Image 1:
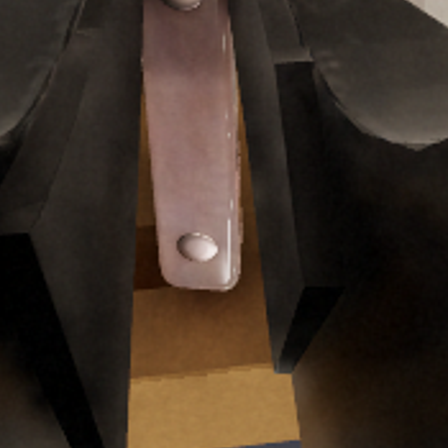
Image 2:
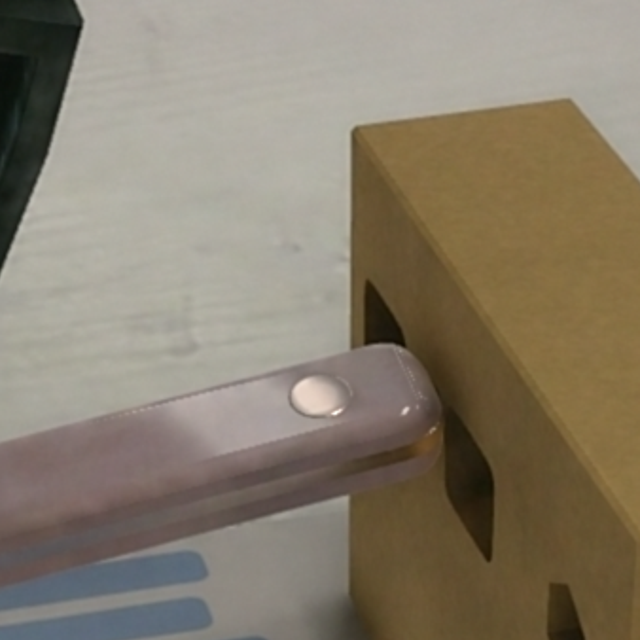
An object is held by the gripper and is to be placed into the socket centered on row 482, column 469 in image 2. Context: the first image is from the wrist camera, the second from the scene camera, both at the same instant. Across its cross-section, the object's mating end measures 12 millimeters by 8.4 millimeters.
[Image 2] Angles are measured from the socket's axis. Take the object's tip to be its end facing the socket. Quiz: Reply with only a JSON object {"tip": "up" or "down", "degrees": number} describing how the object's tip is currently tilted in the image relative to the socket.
{"tip": "up", "degrees": 6}
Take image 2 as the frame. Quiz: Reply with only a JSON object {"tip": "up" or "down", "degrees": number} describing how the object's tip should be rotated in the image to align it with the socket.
{"tip": "down", "degrees": 6}
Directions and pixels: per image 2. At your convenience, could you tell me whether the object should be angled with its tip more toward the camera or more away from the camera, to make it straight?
Away
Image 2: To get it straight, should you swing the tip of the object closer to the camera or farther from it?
farther
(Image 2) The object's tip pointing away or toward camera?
toward
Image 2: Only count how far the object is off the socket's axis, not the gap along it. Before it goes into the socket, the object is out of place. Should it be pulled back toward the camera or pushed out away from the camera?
Pulled back
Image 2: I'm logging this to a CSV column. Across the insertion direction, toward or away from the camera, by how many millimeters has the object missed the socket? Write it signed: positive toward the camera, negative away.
-5
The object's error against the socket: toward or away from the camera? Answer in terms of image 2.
Away
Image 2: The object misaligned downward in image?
No
